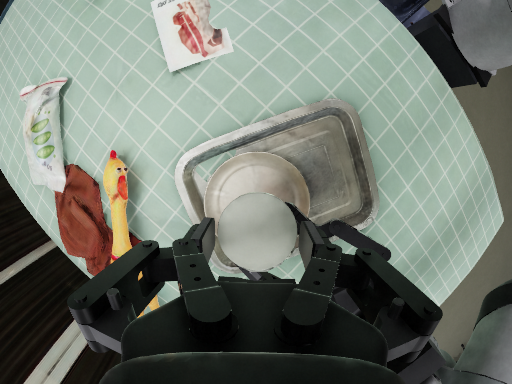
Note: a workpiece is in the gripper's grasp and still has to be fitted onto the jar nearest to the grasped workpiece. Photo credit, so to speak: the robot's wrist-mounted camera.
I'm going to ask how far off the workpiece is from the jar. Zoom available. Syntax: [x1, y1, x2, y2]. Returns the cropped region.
[190, 180, 350, 340]
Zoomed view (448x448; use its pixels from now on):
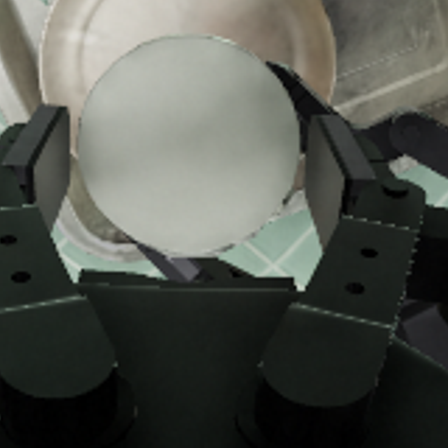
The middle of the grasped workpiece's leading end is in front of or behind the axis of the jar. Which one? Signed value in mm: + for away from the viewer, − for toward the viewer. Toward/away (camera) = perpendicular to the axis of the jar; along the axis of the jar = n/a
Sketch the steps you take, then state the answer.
Leading end at (195,142), jar at (192,183)
Gap along the axis ≈ 7.4 mm
Pushed straight on, it lands at (195,131)
Its miss has a component of 52.3 px toward the viewer
Scale that way ≈ 3.39 px/mm
Offset = 52.3 / 3.39 = 15.4 mm
Answer: -15.4
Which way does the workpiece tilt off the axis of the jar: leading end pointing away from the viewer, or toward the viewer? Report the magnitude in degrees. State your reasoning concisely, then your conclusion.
Leading end at (195,142)
10 mm back along its center line: (195,151)
If it were straight, that would be at (196,159)
The difference has a component of 7.1 px toward the viewer
At about 3.83 px/mm, that's 7.1 / 3.83 = 1.9 mm
Its tail end leans asin(1.9 / 10) = 11° that way, so its leading end points away from the viewer
Answer: Away, 11 degrees
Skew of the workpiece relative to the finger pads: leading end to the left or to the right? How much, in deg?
0 degrees
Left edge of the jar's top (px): (108,186)
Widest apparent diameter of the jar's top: 167 px
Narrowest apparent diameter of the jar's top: 148 px
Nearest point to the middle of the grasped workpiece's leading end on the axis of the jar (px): (193,196)
